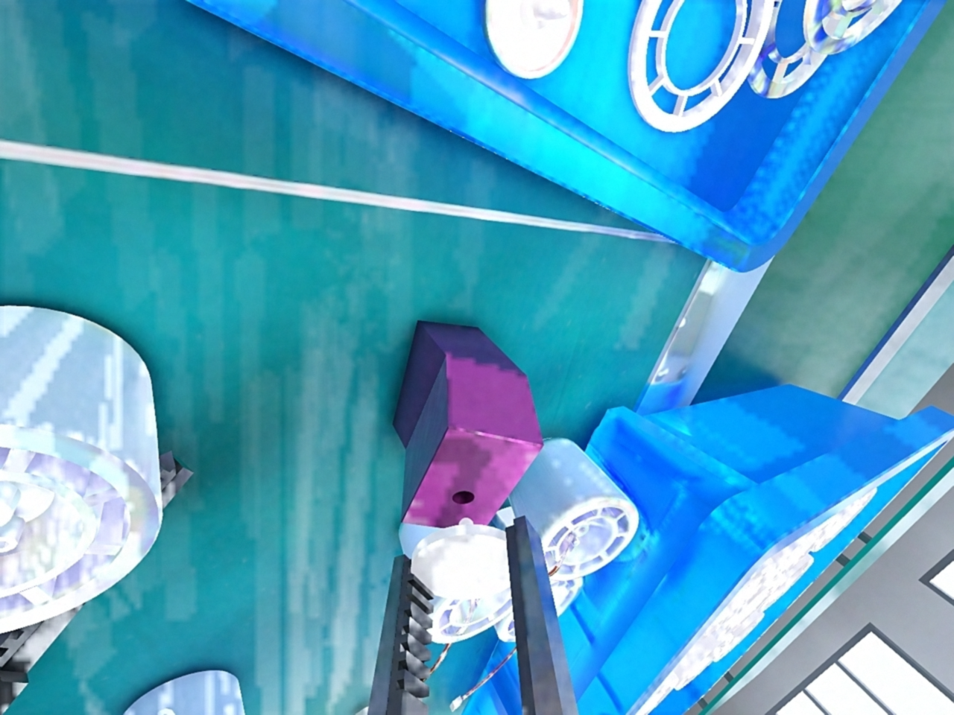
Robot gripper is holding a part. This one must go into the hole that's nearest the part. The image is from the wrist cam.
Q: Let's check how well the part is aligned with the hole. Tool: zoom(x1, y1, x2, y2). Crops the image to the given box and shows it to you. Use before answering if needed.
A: zoom(380, 450, 530, 600)
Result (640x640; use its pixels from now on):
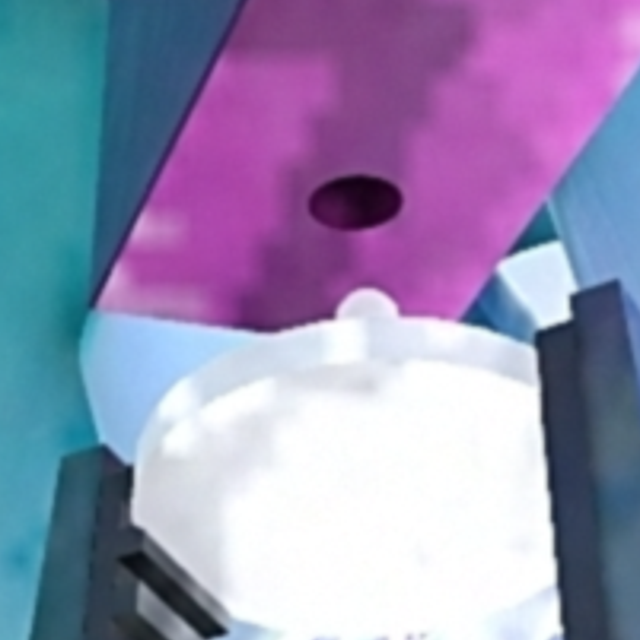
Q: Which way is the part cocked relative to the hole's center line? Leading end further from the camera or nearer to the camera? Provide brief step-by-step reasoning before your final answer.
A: If it were straight, the part would be seen about 59° from end-on
It's seen about 54° from end-on
Its back end leans 59 - 54 = 5° nearer to the camera, so its leading end points further from the camera
So: further
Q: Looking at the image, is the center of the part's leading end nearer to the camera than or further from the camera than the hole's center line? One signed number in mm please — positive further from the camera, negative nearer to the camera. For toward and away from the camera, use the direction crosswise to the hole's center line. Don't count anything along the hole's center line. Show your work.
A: Leading end at [366, 302], hole at [355, 203]
Gap along the axis ≈ 9.7 mm
Pushed straight in, it lands at [360, 188]
Its miss has a component of 14.1 px nearer to the camera
Scale that way ≈ 7.33 px/mm
Offset = 14.1 / 7.33 = 1.9 mm
So: -1.9
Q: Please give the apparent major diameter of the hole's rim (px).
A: 96
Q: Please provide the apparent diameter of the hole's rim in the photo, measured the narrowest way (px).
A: 55
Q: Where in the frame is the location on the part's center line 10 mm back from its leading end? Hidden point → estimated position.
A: [371, 425]
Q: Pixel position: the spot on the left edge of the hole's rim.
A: [307, 206]
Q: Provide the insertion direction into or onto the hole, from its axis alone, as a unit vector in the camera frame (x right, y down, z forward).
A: [-0.07, -0.63, 0.78]
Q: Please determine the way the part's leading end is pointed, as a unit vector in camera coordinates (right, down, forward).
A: [-0.05, -0.54, 0.84]
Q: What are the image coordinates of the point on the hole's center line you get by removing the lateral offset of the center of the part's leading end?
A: [361, 316]
